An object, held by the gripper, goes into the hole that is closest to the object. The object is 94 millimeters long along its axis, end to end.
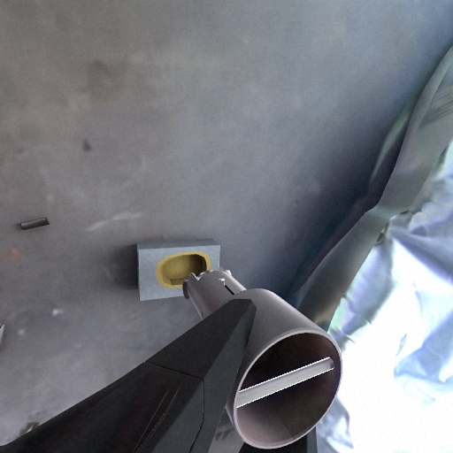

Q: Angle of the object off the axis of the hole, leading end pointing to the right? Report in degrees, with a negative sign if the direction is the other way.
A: -1.5
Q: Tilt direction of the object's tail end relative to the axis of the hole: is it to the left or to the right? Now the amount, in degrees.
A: right, 1.5 degrees
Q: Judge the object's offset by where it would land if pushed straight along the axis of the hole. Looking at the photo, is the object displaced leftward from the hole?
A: No
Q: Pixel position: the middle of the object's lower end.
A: [207, 282]
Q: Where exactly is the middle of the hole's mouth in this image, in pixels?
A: [184, 269]
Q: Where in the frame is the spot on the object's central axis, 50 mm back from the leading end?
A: [237, 321]
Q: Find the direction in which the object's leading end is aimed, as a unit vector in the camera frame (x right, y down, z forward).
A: [-0.36, -0.17, 0.92]
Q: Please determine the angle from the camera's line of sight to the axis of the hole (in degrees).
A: 22.5 degrees
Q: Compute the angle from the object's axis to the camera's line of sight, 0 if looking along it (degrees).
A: 27.9 degrees
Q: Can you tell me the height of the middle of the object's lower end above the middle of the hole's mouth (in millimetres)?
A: 28.6 mm
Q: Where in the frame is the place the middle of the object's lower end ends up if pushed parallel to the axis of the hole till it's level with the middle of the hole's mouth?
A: [197, 268]
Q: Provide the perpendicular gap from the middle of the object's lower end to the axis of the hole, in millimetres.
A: 9.7 mm
